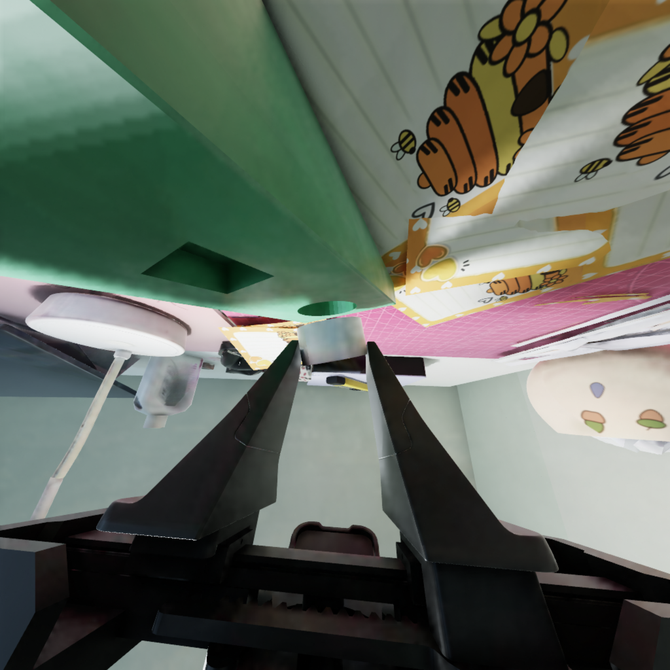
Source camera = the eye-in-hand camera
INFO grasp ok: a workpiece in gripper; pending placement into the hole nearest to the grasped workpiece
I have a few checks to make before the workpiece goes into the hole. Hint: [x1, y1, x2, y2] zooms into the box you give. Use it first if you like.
[250, 240, 390, 380]
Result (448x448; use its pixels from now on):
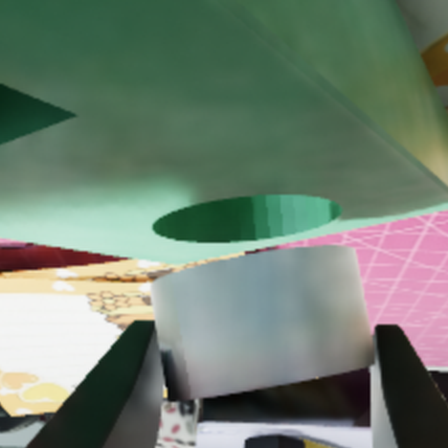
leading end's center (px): (253, 270)
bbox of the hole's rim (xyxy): [151, 194, 342, 243]
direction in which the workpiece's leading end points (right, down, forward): [-0.18, -0.98, 0.08]
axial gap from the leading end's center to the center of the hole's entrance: 10.9 mm
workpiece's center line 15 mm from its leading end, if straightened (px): (262, 360)
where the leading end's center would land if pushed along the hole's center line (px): (246, 207)
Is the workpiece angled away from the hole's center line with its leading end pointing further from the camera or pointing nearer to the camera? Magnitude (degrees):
nearer, 1°
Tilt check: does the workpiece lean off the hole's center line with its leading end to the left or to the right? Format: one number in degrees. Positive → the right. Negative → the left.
-4
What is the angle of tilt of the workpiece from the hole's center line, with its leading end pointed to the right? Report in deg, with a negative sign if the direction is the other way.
-4
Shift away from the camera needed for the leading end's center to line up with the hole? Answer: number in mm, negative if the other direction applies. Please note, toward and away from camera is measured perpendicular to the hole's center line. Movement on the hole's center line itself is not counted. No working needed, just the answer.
+10.9
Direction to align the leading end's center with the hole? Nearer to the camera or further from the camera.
further
